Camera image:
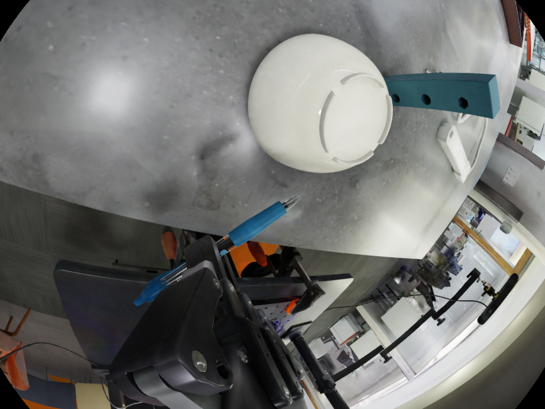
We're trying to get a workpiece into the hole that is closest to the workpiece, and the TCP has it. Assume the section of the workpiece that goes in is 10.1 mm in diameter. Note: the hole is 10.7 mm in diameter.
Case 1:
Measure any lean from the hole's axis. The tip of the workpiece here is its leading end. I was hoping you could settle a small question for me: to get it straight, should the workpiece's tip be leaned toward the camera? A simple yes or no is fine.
Yes
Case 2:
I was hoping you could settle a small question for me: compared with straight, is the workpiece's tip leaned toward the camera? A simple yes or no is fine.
No
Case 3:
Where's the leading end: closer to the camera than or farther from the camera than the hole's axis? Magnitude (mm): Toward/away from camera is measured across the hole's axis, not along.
4.0 mm farther
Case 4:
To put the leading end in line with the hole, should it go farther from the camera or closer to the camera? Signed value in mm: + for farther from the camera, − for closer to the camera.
-4.0
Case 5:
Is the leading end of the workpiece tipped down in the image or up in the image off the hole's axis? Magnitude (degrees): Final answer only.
2 deg down
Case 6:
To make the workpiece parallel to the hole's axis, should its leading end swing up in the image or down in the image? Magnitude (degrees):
2 deg up
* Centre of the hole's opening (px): (425, 99)
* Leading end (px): (300, 195)
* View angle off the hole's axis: 41 deg
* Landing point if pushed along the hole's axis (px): (425, 104)
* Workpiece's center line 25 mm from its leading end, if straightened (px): (270, 216)
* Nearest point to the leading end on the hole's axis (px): (298, 191)
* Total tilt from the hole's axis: 8 deg
